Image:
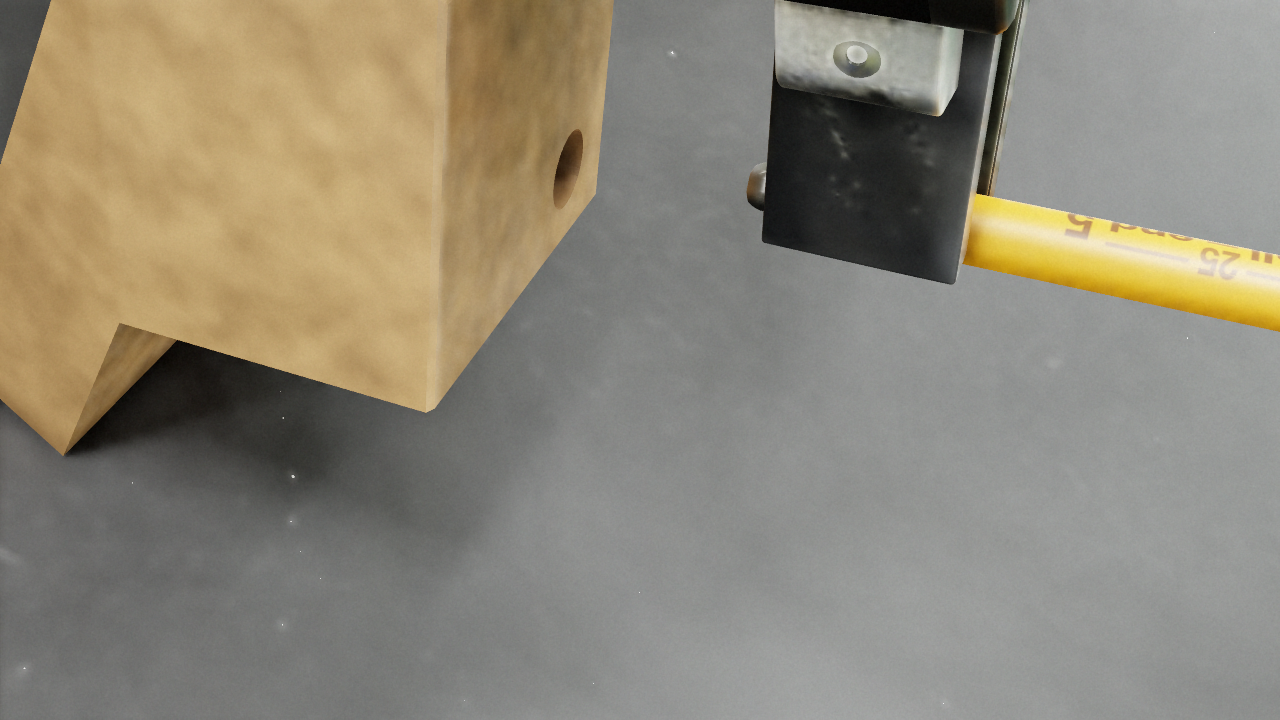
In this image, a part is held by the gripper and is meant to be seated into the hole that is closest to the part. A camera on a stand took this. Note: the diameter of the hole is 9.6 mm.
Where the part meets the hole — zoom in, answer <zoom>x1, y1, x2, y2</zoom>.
<zoom>500, 0, 780, 280</zoom>
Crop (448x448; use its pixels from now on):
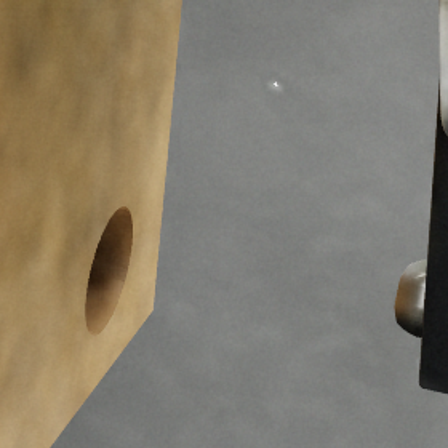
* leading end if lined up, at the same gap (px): (393, 343)
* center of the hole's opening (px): (109, 271)
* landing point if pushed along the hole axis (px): (114, 221)
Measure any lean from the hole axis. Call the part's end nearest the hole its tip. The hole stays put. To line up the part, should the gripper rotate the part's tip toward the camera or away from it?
Rotate the tip 2° toward the camera.
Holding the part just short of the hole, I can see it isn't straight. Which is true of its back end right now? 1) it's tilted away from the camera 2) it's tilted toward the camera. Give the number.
2
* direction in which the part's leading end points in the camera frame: [-0.94, -0.22, 0.25]
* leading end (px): (401, 293)
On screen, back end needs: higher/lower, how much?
Lower, 2°
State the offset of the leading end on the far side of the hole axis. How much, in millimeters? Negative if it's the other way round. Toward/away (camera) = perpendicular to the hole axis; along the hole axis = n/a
-2
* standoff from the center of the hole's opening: 21 mm
